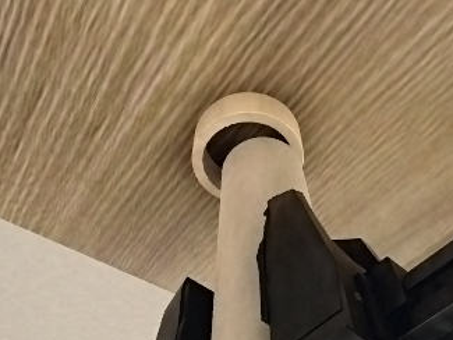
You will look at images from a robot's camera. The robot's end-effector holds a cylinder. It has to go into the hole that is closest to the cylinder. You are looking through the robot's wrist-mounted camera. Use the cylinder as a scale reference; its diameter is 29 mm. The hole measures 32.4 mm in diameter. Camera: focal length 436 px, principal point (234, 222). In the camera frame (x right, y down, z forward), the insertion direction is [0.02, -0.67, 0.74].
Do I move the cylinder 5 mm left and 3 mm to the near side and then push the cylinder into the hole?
No. Swing the cylinder's rear end 7° to the far side, pivoting on its leading end. Then make that move, and push it straight in.
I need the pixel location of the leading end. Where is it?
(261, 173)
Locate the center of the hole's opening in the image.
(247, 162)
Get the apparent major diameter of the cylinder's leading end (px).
80 px
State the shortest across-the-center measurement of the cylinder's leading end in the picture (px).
70 px
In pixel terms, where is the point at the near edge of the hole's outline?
(245, 121)
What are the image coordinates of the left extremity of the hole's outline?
(202, 164)
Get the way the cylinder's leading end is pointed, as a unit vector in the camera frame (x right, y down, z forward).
[0.01, -0.57, 0.82]
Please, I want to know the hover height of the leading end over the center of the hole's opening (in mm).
3 mm
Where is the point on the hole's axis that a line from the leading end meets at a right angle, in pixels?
(247, 167)
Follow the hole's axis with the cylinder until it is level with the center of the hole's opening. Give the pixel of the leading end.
(261, 169)
